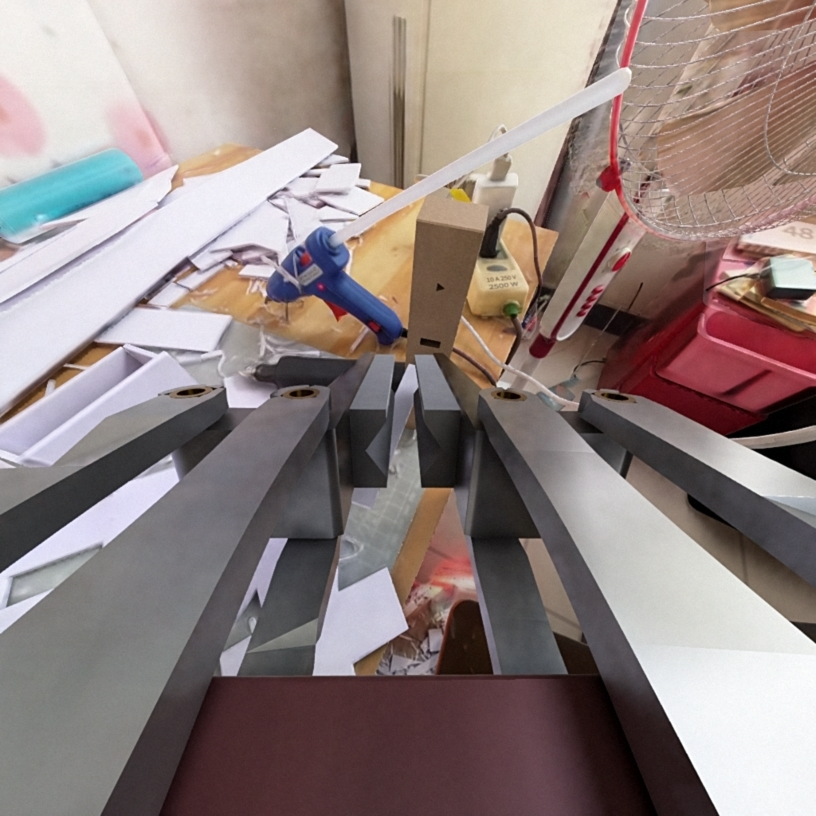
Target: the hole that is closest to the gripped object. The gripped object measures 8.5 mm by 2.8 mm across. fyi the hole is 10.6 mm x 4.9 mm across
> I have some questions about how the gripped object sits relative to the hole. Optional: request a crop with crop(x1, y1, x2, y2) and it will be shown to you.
crop(370, 300, 500, 430)
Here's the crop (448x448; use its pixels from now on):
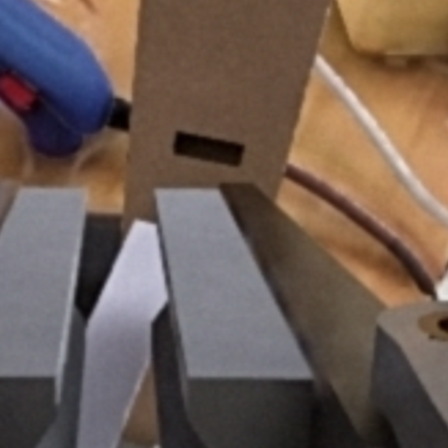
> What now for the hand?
Swing the gripped object's tail end 5.8° right and 3.9° farther from the camera, pivoting on its leading end. Move the gripped object 2.7 mm right and 4.0 mm farther from the camera. Then guide it straight in.
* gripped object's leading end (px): (164, 234)
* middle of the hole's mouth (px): (207, 149)
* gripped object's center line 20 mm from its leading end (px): (117, 346)
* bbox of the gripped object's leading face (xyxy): [133, 218, 196, 249]
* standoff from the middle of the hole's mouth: 20.6 mm
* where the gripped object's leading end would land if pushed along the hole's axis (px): (193, 125)
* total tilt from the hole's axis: 7.0°
